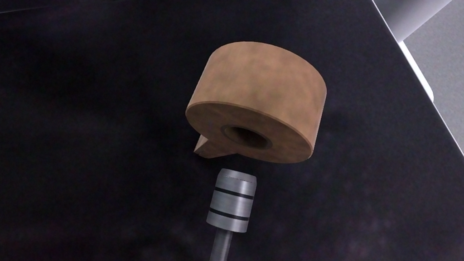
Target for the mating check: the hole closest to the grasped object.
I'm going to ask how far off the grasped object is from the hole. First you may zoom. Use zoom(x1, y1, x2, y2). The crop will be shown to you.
zoom(140, 71, 330, 261)
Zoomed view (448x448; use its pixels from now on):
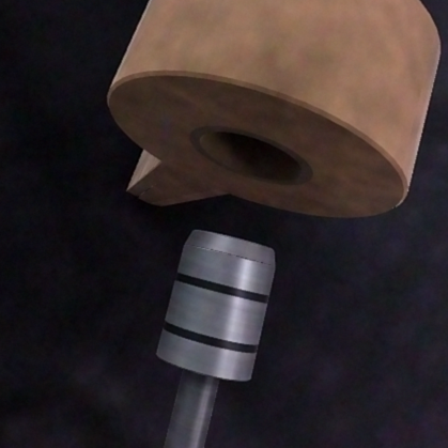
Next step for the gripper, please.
Swing the grasped object's rear end 5° to the left and 9° nearer to the camera, pivoting on its leading end. Move the grasped object 2 mm to the left and 5 mm nearer to the camera. Then slide it straight in.
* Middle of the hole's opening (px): (250, 157)
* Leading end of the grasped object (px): (233, 239)
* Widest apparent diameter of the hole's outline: 107 px
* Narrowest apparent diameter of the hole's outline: 36 px
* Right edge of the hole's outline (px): (301, 174)
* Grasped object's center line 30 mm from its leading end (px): (195, 400)
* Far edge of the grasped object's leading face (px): (231, 241)
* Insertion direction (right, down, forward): [0.32, -0.88, 0.34]
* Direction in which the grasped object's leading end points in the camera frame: [0.24, -0.95, 0.20]
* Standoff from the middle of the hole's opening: 15 mm
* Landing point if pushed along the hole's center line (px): (257, 168)
